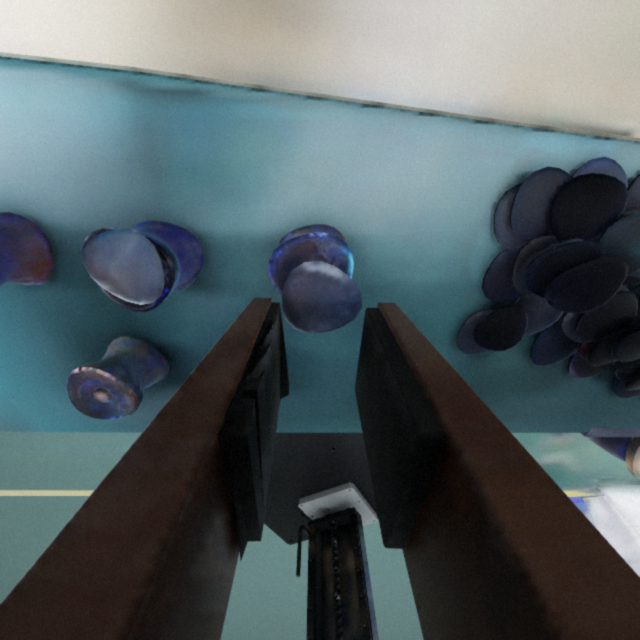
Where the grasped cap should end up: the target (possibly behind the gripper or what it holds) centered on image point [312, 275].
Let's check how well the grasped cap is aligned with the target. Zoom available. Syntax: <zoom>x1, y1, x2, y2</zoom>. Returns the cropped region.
<zoom>240, 190, 420, 370</zoom>
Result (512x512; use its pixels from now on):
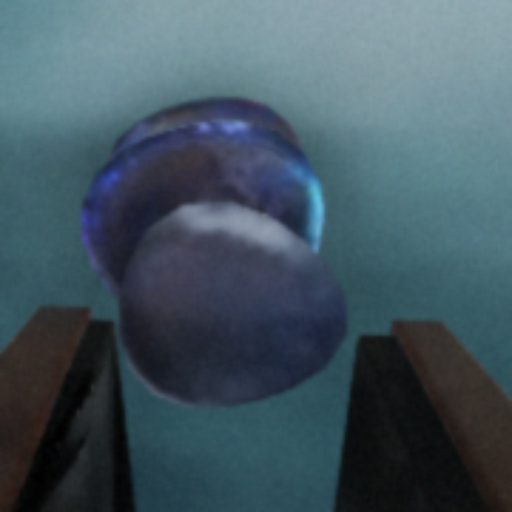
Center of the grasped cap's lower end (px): (227, 311)
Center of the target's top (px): (205, 243)
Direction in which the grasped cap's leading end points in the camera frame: [-0.01, -0.54, 0.84]

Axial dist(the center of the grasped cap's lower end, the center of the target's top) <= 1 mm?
No
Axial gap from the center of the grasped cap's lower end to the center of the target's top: 8.2 mm
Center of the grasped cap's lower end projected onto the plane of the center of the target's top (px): (226, 280)

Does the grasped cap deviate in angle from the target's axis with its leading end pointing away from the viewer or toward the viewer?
Toward

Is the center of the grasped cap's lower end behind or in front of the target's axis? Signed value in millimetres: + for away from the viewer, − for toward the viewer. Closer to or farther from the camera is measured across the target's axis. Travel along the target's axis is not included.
3.7

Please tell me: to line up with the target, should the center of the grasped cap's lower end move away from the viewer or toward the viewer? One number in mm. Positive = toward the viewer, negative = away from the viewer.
3.7

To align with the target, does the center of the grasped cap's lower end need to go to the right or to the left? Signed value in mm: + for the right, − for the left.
-2.0

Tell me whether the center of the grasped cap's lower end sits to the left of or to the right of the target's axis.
Right
